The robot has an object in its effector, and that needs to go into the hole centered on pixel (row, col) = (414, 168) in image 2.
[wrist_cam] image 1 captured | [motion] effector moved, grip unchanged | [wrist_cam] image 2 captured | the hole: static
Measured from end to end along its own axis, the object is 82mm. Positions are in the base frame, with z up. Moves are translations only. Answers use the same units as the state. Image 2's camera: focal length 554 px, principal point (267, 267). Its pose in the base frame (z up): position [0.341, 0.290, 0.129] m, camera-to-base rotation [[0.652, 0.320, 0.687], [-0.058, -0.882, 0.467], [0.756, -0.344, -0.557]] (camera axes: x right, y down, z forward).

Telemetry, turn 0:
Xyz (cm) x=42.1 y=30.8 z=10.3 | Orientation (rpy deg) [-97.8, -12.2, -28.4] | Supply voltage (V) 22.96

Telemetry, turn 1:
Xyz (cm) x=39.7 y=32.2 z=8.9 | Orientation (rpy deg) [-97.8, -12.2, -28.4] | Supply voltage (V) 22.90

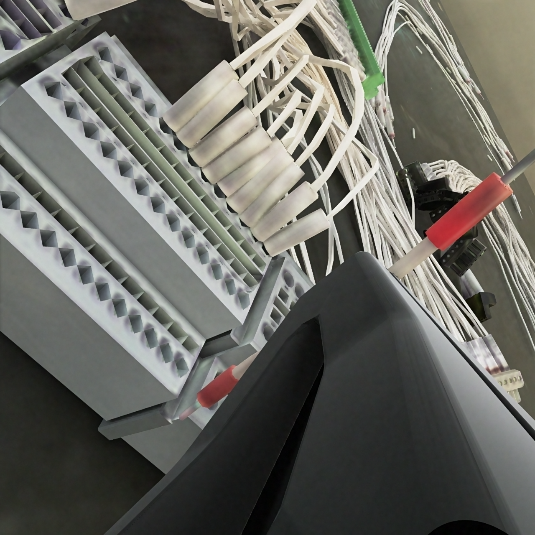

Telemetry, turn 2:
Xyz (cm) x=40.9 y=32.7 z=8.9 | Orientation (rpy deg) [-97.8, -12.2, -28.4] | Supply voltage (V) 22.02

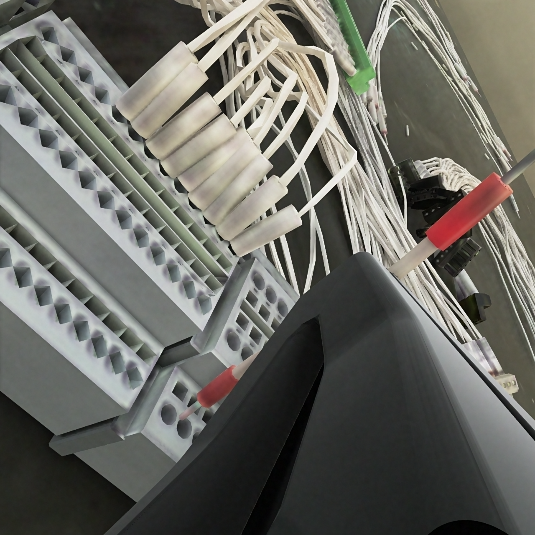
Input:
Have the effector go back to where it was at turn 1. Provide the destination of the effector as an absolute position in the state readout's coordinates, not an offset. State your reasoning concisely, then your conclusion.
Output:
Now at x=40.9 y=32.7 z=8.9
Move by x=-1.2 y=-0.5 z=0.0
x: 40.9 - 1.2 = 39.7
y: 32.7 - 0.5 = 32.2
z: 8.9 + 0.0 = 8.9
Final answer: x=39.7 y=32.2 z=8.9

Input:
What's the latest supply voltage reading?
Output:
22.02 V

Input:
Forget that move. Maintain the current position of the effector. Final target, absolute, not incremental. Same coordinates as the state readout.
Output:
x=40.9 y=32.7 z=8.9
